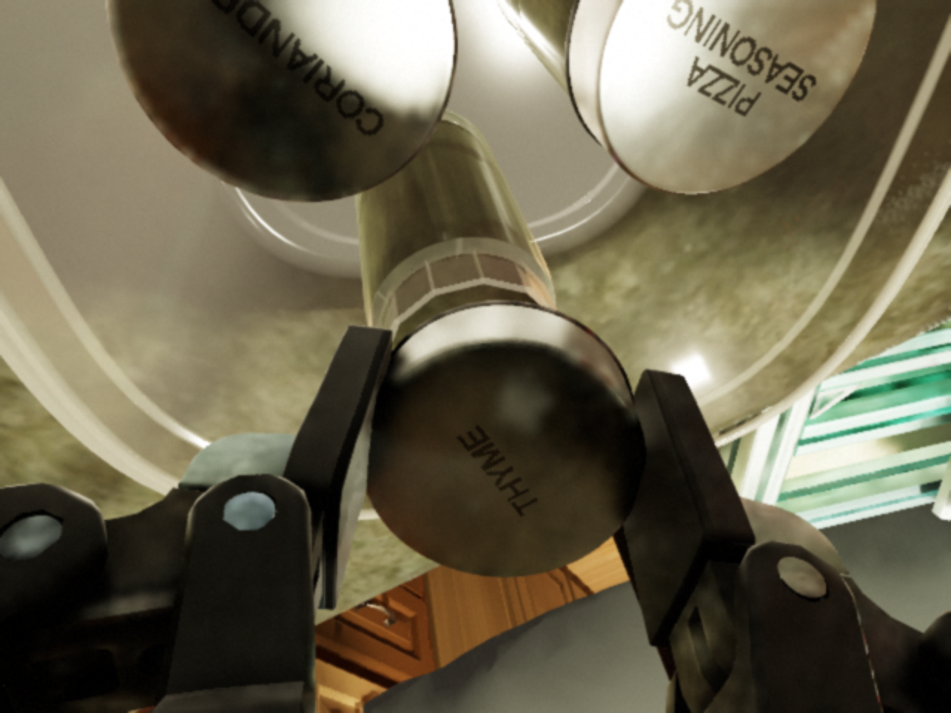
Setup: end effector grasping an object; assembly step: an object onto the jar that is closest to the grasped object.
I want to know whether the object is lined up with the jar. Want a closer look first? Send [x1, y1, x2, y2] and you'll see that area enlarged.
[300, 230, 740, 670]
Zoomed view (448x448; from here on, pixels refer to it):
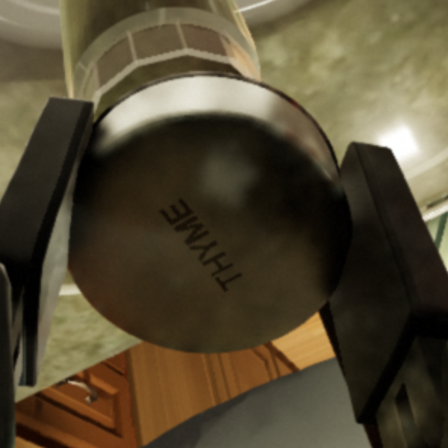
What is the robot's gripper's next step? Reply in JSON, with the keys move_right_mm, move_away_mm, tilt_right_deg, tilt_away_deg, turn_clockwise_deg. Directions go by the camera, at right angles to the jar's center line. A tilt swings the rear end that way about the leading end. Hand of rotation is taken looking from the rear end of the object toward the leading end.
{"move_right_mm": -1.7, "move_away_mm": 4.2, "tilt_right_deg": 9, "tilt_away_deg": 19, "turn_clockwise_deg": 0}
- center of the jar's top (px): (176, 128)
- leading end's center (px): (205, 195)
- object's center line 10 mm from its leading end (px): (204, 229)
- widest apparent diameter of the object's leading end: 268 px
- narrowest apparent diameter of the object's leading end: 230 px
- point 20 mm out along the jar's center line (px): (197, 203)
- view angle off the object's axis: 30.9 degrees
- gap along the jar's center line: 22.5 mm
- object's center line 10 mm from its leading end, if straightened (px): (218, 242)
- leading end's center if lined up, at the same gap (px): (200, 213)
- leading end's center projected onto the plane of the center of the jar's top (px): (180, 110)
